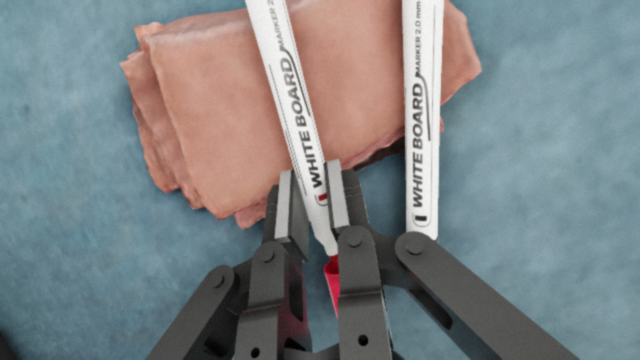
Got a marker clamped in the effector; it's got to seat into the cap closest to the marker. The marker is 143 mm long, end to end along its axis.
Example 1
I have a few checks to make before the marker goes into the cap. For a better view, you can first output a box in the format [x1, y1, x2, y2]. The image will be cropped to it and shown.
[270, 190, 380, 300]
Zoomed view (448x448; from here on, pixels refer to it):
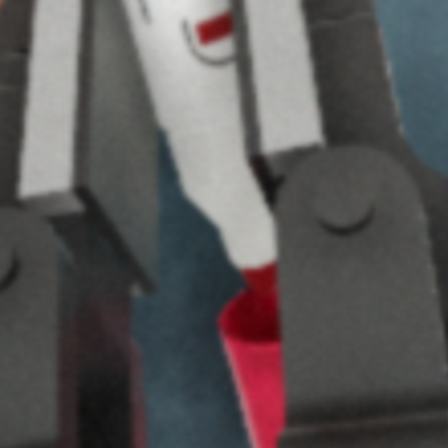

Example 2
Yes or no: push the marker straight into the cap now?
Yes. It's lined up and straight, so guide it straight in.

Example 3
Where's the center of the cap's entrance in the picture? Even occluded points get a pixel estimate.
(274, 311)

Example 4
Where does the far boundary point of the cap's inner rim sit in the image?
(266, 283)

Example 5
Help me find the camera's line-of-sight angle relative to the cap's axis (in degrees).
57°

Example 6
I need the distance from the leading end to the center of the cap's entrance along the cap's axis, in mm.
4 mm

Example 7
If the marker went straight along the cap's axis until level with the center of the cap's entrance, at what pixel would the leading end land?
(274, 320)

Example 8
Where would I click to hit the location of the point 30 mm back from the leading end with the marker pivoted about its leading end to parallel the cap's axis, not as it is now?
(203, 76)

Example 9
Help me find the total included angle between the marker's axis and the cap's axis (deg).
1°
